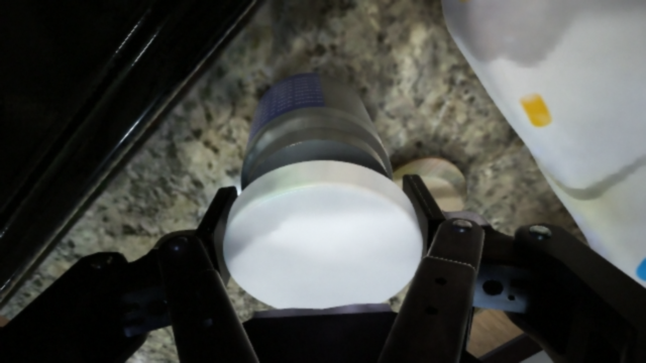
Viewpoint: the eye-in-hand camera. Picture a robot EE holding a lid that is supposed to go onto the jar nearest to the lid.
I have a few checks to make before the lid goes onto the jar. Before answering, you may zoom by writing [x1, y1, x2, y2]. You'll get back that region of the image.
[200, 70, 490, 360]
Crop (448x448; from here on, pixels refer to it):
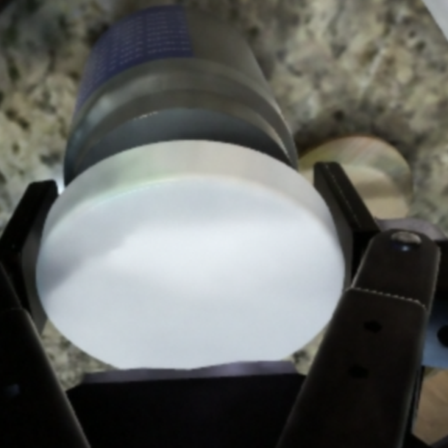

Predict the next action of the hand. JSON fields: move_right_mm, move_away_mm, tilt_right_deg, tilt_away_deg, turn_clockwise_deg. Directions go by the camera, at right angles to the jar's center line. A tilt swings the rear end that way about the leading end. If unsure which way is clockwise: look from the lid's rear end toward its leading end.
{"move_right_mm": -0.1, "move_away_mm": -0.4, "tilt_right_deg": 3, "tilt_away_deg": -8, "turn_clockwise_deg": 0}
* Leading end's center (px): [189, 257]
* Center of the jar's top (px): [185, 215]
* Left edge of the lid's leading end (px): [44, 264]
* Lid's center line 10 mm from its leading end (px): [190, 292]
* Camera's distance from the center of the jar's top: 14.5 cm
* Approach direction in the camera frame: [-0.06, -0.51, 0.86]
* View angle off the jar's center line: 35°
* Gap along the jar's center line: 15.9 mm
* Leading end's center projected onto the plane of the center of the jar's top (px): [186, 216]
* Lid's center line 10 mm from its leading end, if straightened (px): [192, 287]
